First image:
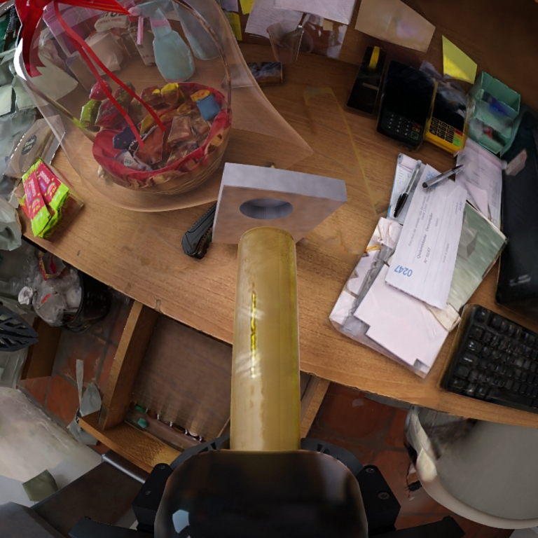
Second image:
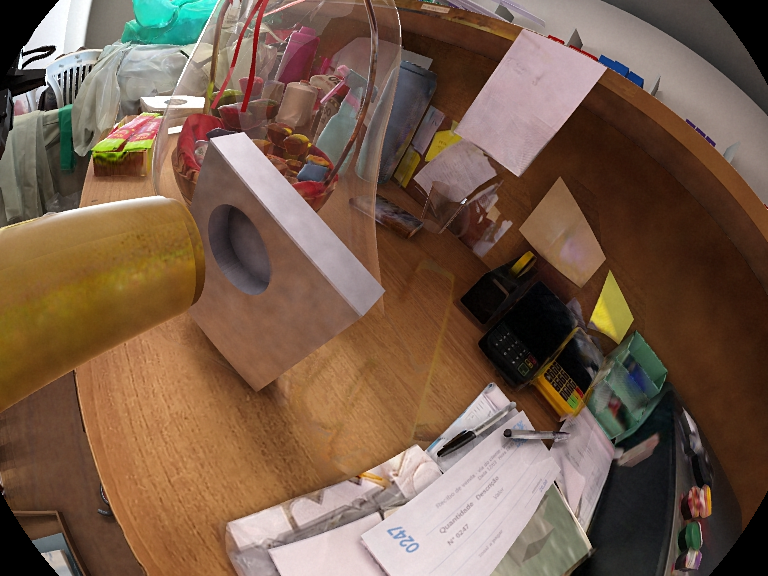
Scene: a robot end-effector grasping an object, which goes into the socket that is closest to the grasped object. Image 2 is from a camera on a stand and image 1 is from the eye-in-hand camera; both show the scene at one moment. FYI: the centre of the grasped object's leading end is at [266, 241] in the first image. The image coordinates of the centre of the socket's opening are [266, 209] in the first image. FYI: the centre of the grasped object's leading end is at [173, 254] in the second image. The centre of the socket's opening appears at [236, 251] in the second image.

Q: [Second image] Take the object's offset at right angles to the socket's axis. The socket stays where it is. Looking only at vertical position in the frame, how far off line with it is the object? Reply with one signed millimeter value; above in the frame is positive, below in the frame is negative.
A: +11.7 mm
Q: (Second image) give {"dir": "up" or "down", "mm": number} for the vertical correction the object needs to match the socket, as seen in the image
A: {"dir": "down", "mm": 11.7}
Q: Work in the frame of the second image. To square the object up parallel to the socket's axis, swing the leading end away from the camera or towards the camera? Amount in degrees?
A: towards, 11°
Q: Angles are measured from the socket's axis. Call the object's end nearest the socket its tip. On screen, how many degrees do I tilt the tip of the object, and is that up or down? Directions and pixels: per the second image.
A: 10°, up
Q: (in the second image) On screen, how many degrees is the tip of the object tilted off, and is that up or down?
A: 10°, down
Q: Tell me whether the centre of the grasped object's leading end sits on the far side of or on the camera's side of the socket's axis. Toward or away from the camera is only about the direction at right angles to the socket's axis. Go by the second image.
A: camera's side
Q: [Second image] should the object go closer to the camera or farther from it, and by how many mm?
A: farther from the camera, 15.0 mm
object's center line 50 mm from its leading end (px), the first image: [266, 304]
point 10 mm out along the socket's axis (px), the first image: [266, 220]
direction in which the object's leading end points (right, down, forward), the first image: [0.01, -0.90, 0.44]
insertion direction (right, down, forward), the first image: [0.00, -0.98, 0.20]
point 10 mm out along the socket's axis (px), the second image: [220, 260]
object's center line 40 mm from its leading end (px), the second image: [74, 285]
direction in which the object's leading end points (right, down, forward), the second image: [0.32, -0.29, 0.90]
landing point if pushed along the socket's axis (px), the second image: [241, 220]
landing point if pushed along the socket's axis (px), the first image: [267, 200]
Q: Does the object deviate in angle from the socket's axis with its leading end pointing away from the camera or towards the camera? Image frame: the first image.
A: away
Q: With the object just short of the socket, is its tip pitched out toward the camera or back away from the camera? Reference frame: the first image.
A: Back away from the camera
